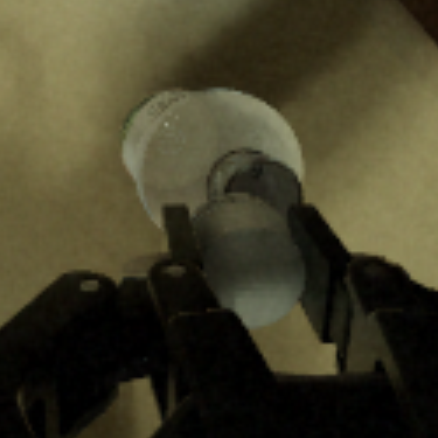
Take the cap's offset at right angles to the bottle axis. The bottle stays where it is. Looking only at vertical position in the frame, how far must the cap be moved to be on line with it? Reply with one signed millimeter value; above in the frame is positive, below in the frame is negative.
+12.6 mm
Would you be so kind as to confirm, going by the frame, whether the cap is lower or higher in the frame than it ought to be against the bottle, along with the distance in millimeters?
Lower, 12.6 mm
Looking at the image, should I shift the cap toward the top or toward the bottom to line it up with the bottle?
Shift it toward the top of the image.
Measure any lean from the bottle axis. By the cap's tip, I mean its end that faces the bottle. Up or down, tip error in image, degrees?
Up 7°
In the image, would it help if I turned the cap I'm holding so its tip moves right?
No
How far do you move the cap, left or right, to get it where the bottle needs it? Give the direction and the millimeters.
10.0 mm right
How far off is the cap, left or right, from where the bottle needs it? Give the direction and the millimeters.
10.0 mm left
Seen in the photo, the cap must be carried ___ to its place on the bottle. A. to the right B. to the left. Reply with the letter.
A
